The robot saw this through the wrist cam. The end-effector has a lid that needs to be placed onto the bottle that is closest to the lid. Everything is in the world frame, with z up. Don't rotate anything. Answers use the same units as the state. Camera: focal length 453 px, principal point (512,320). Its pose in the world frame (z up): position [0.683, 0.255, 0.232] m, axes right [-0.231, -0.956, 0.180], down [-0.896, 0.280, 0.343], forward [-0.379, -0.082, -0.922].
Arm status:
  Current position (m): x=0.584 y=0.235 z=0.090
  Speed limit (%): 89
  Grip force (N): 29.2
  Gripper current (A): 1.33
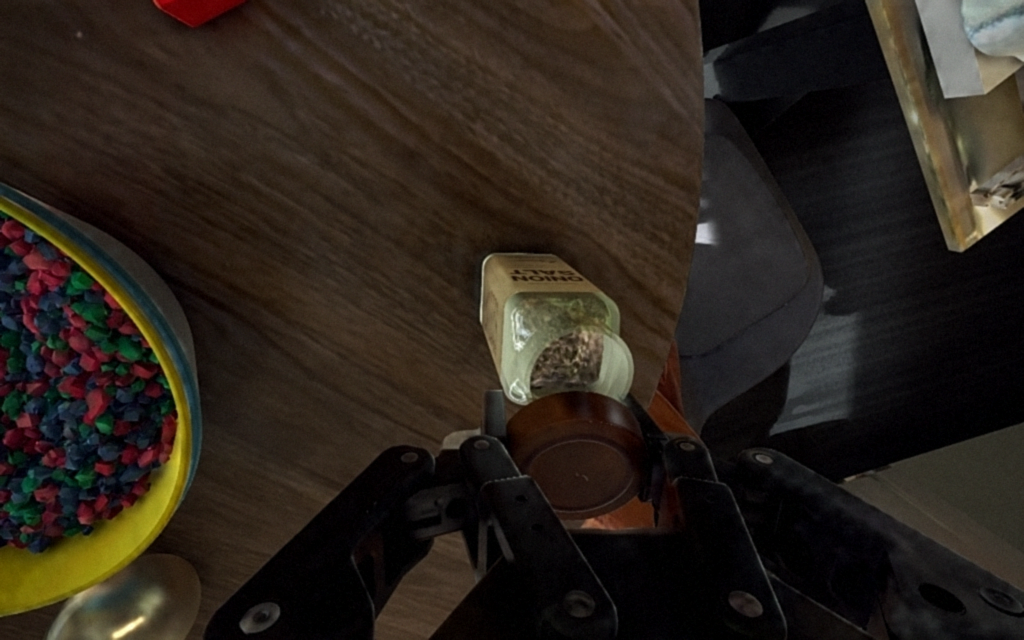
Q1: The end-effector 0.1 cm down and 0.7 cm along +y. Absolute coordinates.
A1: x=0.584 y=0.242 z=0.089
